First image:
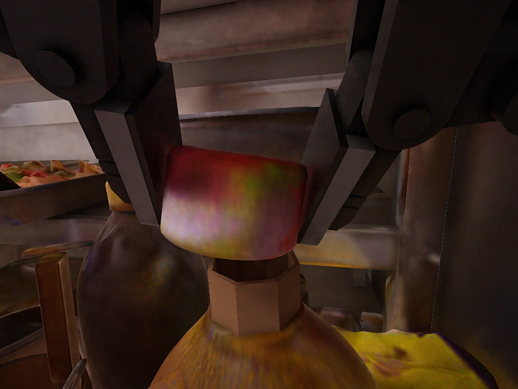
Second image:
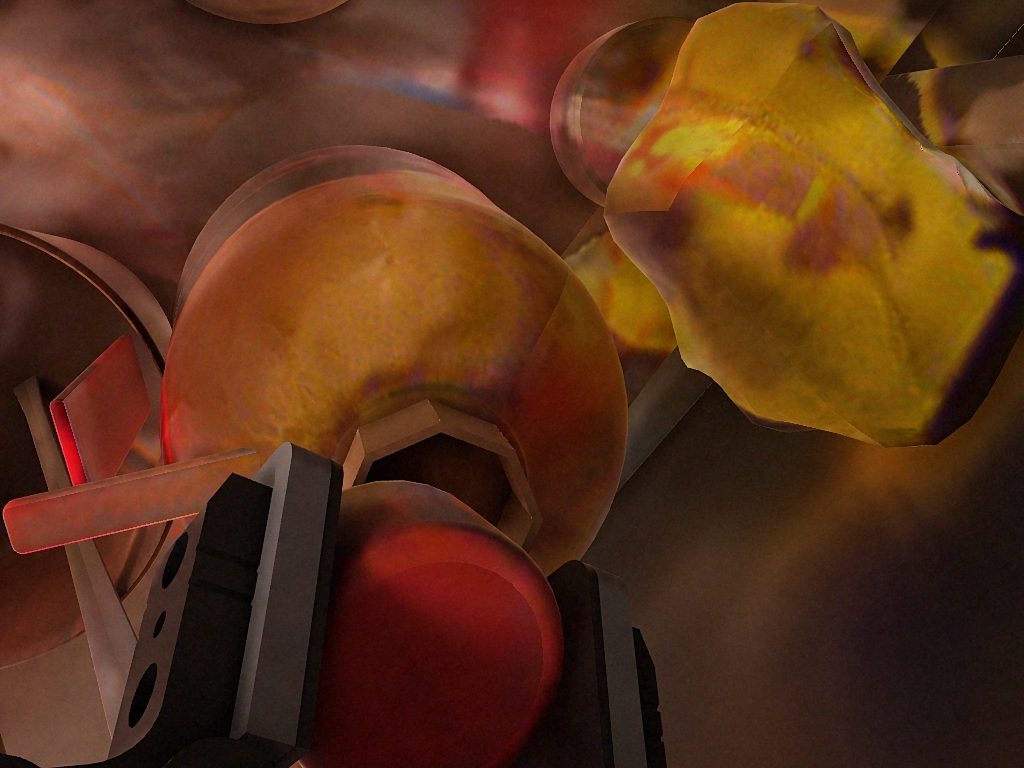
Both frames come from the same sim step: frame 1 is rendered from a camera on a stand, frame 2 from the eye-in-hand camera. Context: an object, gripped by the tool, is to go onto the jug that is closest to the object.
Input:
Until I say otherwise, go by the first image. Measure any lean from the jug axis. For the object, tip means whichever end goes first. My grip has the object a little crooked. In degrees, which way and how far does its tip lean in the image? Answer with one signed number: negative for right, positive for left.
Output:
12°
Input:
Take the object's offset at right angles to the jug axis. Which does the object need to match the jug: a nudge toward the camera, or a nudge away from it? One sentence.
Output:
It needs a nudge away from the camera.
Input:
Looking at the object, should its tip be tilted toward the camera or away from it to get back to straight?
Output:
away
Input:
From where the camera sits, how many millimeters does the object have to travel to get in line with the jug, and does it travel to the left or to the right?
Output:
6.3 mm, to the right
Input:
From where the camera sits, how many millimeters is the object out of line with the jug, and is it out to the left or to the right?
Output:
6.3 mm, to the left
